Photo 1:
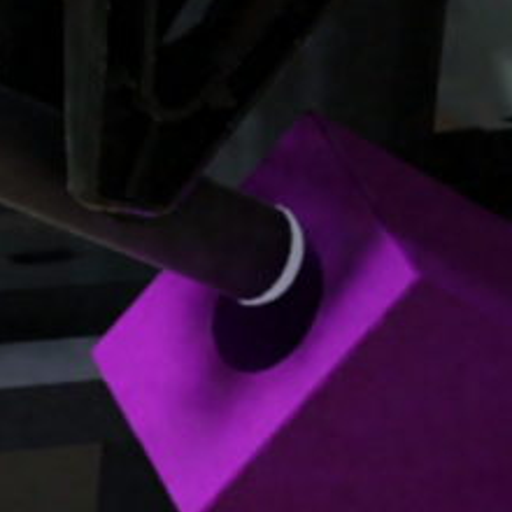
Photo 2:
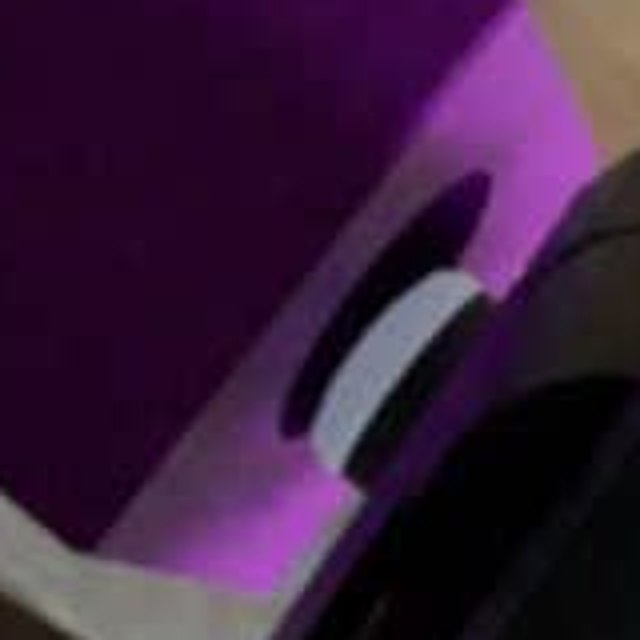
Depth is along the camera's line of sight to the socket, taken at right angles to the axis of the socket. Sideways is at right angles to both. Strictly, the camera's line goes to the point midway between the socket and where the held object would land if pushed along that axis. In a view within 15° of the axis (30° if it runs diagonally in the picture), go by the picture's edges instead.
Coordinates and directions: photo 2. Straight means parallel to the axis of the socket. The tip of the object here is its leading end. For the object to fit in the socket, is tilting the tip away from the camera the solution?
Yes

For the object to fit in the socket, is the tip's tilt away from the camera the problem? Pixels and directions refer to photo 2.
No

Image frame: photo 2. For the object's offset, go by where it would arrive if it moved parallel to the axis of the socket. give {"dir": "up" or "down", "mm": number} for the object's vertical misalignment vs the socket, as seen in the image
{"dir": "down", "mm": 2.5}

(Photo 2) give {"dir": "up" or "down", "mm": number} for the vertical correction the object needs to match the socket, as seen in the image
{"dir": "up", "mm": 2.5}

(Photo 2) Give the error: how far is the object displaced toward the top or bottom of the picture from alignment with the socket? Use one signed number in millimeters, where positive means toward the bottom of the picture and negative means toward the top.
+2.5 mm

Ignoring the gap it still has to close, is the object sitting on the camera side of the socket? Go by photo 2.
Yes

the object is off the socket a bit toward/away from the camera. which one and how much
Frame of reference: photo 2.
toward, 4.6 mm
